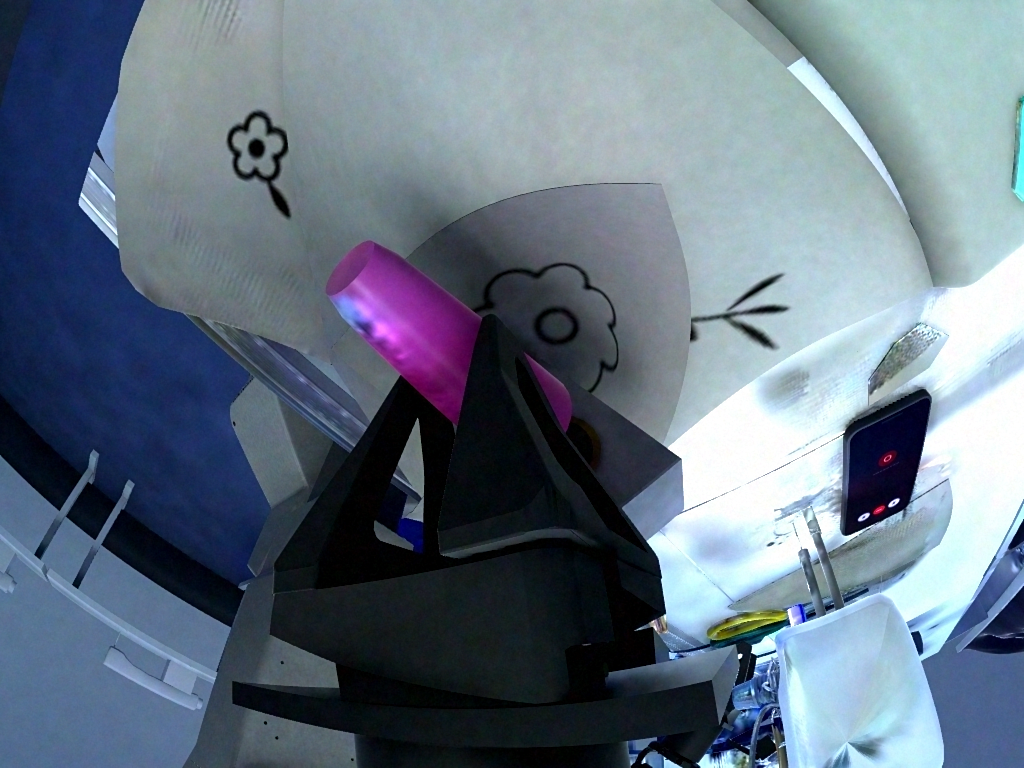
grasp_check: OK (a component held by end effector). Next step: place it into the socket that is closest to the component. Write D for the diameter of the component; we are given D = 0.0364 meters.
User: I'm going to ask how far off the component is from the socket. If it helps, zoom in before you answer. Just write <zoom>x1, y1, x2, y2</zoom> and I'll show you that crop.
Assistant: <zoom>250, 70, 780, 600</zoom>
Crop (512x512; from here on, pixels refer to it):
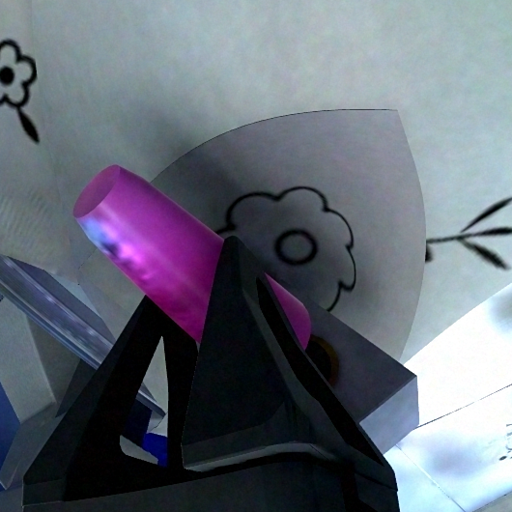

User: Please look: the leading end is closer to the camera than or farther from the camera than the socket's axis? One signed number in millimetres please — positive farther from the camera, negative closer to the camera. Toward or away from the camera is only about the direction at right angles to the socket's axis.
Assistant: 3

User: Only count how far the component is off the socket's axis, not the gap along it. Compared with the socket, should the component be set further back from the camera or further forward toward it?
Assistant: Further forward

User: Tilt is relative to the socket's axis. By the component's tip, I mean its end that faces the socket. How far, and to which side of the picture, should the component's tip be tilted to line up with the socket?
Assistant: 17° to the left

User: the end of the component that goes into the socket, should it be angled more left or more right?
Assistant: left

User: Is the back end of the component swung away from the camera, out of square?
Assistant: No

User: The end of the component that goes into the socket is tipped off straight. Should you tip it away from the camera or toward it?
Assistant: toward
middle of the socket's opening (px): (283, 372)
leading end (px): (266, 337)
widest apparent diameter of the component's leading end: 99 px
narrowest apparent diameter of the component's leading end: 74 px
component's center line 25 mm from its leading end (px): (228, 304)
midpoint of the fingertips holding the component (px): (203, 269)
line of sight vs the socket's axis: 44°
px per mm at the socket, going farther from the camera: 1.8
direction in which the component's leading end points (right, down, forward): [0.52, 0.48, 0.70]
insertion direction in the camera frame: [0.31, 0.75, 0.59]
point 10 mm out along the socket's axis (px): (276, 355)
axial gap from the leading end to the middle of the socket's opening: 18 mm
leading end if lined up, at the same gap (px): (270, 341)
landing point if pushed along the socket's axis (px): (279, 368)
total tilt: 21°
